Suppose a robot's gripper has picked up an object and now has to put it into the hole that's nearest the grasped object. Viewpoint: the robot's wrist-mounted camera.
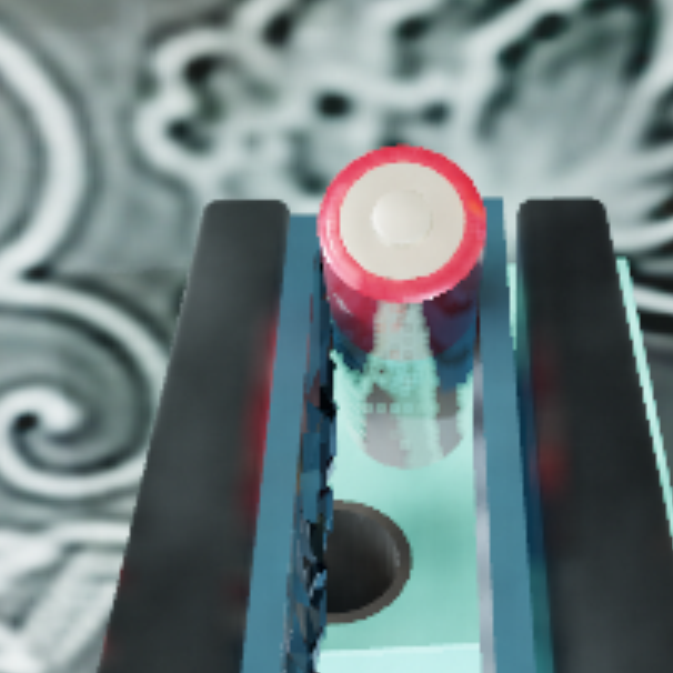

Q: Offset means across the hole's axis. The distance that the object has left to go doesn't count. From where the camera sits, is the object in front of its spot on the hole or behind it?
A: in front

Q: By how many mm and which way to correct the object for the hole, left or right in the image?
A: 6.6 mm left

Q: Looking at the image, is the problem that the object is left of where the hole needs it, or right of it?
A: It's right of it.

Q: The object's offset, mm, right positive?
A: 6.6 mm

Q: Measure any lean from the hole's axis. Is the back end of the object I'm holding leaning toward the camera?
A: Yes.
